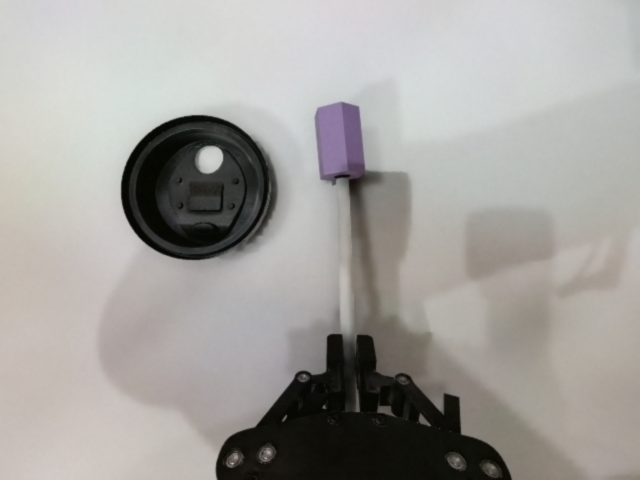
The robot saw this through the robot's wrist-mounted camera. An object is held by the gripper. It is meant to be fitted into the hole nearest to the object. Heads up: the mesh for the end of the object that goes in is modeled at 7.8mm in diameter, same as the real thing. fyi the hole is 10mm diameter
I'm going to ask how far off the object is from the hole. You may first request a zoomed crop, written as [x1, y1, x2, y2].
[290, 160, 390, 260]
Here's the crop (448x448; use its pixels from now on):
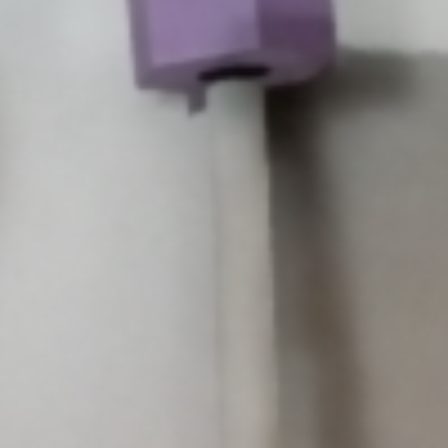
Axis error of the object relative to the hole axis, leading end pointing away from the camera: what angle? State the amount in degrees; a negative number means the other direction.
16
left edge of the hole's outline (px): (195, 77)
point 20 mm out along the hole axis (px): (248, 225)
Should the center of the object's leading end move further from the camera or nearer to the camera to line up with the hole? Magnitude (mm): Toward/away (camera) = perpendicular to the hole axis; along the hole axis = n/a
Hard to tell from this view: probably between 17.0 mm nearer and 5.0 mm nearer. I'd look again from closer, or from another side.
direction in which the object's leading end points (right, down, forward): [0.00, -0.96, 0.29]
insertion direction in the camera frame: [-0.09, -1.00, 0.02]
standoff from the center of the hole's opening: 1.0 mm
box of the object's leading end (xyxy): [207, 78, 262, 104]
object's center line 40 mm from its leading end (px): (241, 375)
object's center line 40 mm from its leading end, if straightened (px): (262, 385)
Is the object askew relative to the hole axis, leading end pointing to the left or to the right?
right
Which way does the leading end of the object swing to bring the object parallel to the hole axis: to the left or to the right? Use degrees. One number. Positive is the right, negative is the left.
-4
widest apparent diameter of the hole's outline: 76 px
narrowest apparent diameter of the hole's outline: 16 px
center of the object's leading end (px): (234, 91)
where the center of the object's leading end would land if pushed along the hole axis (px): (234, 84)
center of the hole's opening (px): (234, 73)
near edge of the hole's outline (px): (233, 65)
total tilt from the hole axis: 17 degrees
